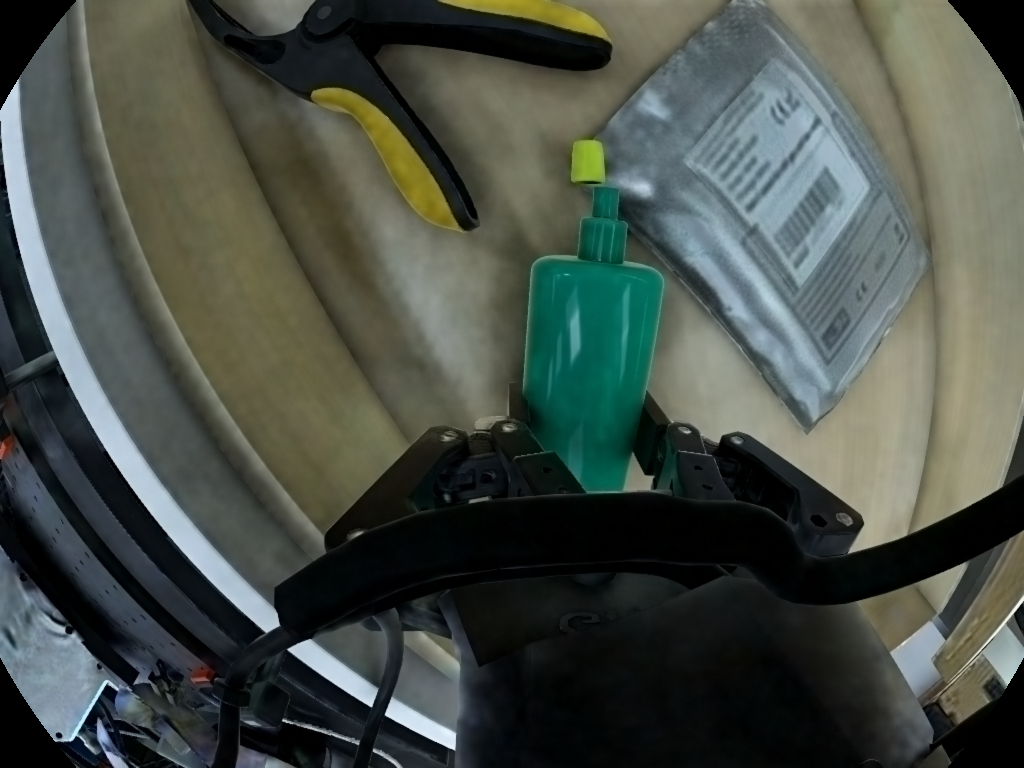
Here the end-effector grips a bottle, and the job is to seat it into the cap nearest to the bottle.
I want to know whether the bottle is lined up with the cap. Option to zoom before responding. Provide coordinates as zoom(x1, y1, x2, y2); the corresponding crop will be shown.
zoom(540, 140, 670, 270)
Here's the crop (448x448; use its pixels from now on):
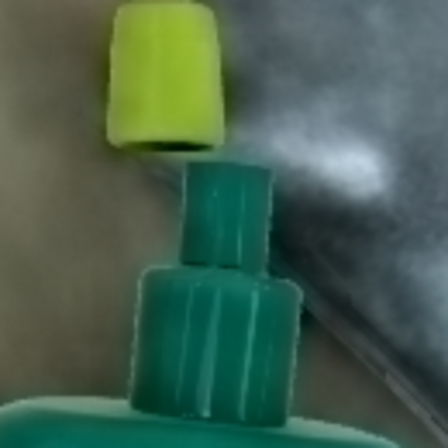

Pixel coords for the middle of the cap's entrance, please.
x=166, y=146

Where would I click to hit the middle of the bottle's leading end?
x=229, y=166

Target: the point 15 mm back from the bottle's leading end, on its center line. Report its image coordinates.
x=217, y=314

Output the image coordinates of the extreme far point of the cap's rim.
x=167, y=150

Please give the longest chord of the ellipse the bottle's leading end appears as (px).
88

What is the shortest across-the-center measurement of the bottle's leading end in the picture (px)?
8

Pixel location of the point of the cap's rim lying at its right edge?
x=214, y=147

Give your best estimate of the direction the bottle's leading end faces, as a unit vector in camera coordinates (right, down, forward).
[0.05, -0.91, -0.40]

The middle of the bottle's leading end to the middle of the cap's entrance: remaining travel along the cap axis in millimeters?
2.3 mm

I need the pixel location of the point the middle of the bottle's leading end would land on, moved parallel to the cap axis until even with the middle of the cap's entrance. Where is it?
x=229, y=143

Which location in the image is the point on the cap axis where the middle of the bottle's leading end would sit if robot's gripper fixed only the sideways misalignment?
x=166, y=168

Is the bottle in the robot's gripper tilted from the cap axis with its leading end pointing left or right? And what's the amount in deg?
4 degrees right

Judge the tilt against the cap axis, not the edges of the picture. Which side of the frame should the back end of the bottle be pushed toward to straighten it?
Right

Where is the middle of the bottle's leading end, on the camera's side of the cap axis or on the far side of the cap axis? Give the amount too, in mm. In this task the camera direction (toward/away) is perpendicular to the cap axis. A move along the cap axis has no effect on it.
Unclear from this view: probably between 8.0 mm to the camera's side and 6.0 mm to the far side. I'd look again from closer, or from another side.

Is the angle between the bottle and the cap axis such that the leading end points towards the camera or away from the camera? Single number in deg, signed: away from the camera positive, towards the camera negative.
0

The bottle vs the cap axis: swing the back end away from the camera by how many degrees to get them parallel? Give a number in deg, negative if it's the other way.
0

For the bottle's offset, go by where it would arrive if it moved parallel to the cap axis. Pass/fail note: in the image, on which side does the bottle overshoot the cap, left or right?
Right

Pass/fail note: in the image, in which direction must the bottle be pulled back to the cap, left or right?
Left

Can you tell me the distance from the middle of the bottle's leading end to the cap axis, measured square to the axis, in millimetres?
7.6
